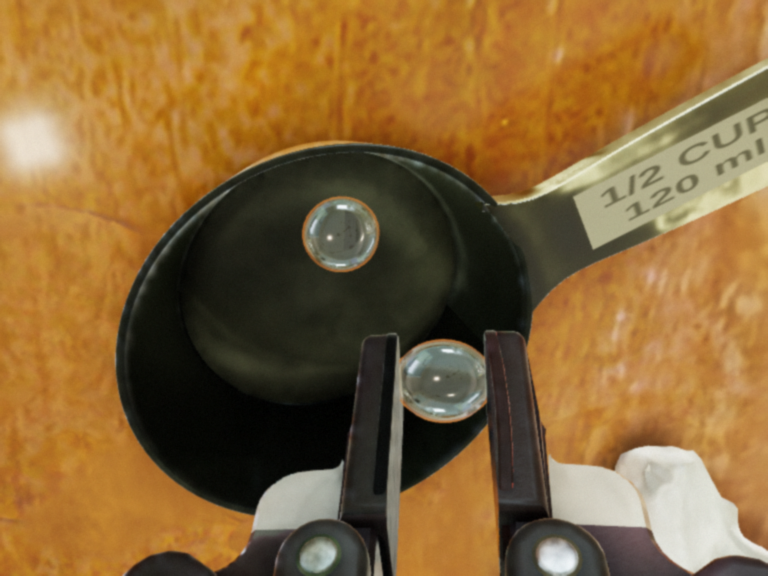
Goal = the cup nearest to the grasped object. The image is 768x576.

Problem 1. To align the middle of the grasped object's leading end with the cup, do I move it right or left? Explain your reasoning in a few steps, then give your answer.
Leading end at (443,367), cup at (330,352)
Gap along the axis ≈ 12.6 mm
Pushed straight in, it lands at (429,337)
Its miss has a component of 98.8 px right
Scale that way ≈ 5.06 px/mm
Offset = 98.8 / 5.06 = 19.5 mm
=> left

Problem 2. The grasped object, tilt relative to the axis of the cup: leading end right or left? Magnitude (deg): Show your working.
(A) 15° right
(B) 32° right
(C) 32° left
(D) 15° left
Leading end at (443,367)
10 mm back along its center line: (443,409)
If it were straight, that would be at (456,396)
The difference has a component of 15.3 px left
At about 5.87 px/mm, that's 15.3 / 5.87 = 2.6 mm
Its tail end leans asin(2.6 / 10) = 15° that way, so its leading end points right
=> A

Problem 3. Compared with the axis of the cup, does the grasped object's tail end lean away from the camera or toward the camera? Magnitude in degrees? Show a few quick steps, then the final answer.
Leading end at (443,367)
10 mm back along its center line: (443,409)
If it were straight, that would be at (456,396)
The difference has a component of 11.1 px away from the camera
At about 4.94 px/mm, that's 11.1 / 4.94 = 2.2 mm
Its tail end leans asin(2.2 / 10) = 13° that way, so its leading end points toward the camera
=> away, 13°

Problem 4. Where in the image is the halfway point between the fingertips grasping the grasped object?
(443,367)

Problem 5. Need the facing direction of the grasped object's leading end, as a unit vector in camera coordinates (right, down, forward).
[0.06, -0.63, 0.78]

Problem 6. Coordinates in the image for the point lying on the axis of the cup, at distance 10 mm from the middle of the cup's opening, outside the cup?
(334,377)
